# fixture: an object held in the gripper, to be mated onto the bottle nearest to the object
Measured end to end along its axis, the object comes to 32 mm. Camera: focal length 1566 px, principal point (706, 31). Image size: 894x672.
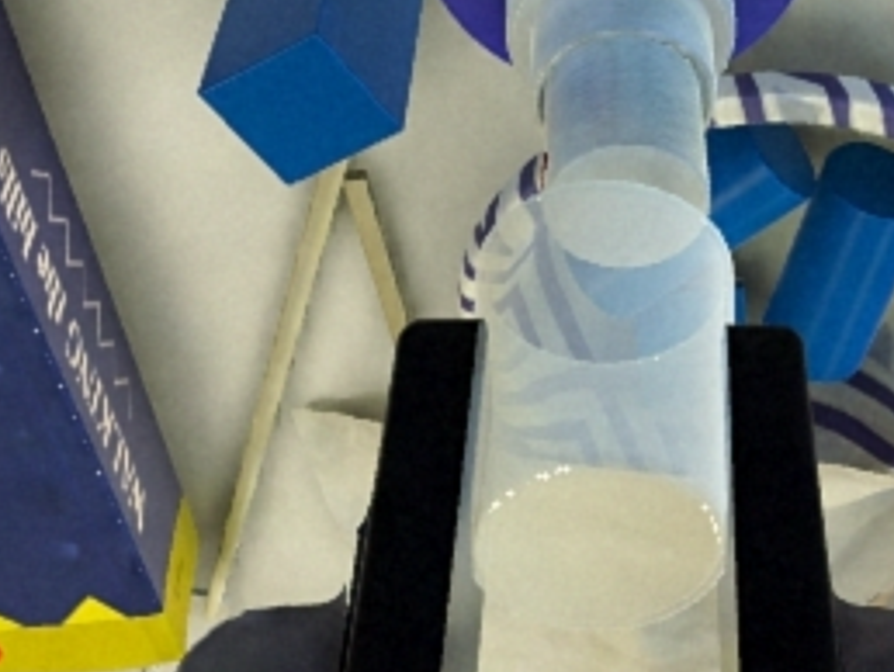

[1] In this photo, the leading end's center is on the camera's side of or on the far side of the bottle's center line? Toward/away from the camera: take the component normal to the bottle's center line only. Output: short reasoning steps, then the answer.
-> Leading end at (605, 277), bottle at (626, 210)
Gap along the axis ≈ 11.1 mm
Pushed straight on, it lands at (605, 199)
Its miss has a component of 11.3 px towards the camera
Scale that way ≈ 7.3 px/mm
Offset = 11.3 / 7.3 = 1.5 mm
So: camera's side
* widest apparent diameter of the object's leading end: 256 px
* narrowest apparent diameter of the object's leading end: 187 px
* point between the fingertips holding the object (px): (602, 388)
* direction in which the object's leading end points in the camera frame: [-0.04, -0.57, 0.82]
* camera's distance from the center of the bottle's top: 16.1 cm
